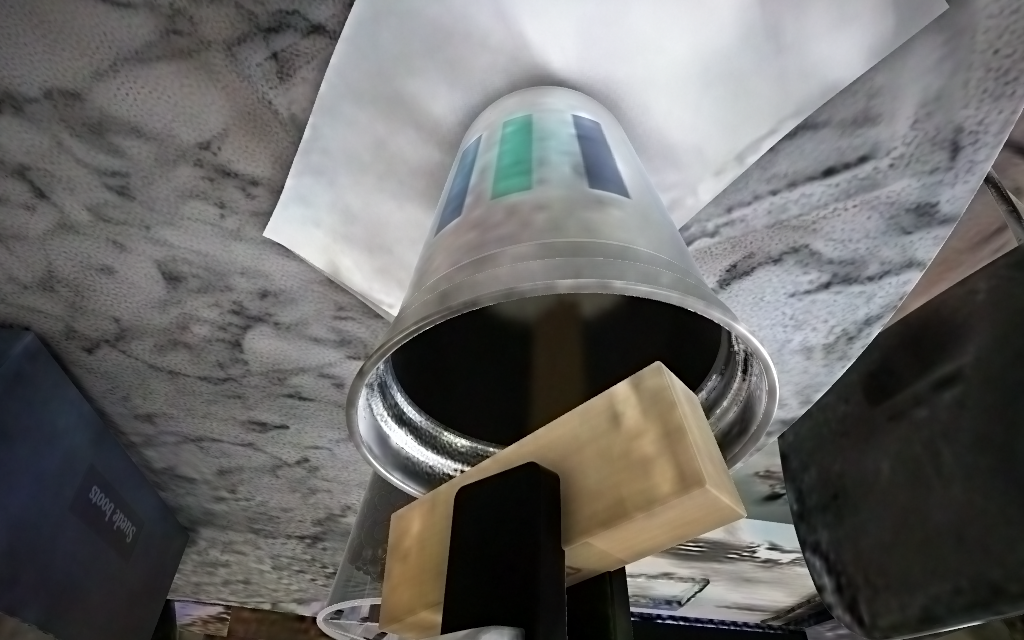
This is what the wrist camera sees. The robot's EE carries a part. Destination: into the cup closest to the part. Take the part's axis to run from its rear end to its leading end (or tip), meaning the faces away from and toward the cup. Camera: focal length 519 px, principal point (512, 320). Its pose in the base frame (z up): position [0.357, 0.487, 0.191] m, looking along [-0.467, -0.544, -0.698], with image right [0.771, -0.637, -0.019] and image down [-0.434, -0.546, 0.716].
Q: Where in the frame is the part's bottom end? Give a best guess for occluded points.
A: (528, 460)
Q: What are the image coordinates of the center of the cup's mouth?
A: (556, 436)
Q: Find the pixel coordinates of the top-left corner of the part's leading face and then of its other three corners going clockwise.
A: (390, 513), (658, 358), (697, 395), (436, 532)
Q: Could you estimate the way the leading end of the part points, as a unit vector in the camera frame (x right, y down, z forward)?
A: [-0.06, -0.67, 0.74]
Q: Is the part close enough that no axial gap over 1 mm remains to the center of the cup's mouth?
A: no
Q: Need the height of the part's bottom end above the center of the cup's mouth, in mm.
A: 9 mm
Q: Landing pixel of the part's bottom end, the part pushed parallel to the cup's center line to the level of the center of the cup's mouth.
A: (528, 424)
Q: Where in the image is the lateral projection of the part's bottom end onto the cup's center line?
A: (557, 471)
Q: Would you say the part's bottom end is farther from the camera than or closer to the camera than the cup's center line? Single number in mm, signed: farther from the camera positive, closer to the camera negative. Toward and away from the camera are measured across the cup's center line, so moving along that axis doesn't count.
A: -5
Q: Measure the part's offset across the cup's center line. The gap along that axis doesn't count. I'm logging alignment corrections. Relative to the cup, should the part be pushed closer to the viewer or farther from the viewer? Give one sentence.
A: It should be pushed farther from the viewer.
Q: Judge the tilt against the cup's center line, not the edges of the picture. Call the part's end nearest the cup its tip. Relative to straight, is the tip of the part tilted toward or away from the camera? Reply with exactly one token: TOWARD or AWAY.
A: AWAY
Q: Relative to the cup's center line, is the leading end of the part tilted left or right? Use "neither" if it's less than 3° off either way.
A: left
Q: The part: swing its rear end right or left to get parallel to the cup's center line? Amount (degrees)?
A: left, 5°
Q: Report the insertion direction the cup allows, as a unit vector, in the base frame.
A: [0.00, 0.00, -1.00]
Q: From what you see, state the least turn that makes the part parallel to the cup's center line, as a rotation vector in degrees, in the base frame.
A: [0, -6, 0]
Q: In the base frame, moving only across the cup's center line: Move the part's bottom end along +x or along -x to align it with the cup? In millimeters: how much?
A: +x, 2 mm
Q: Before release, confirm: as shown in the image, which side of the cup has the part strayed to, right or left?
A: Left
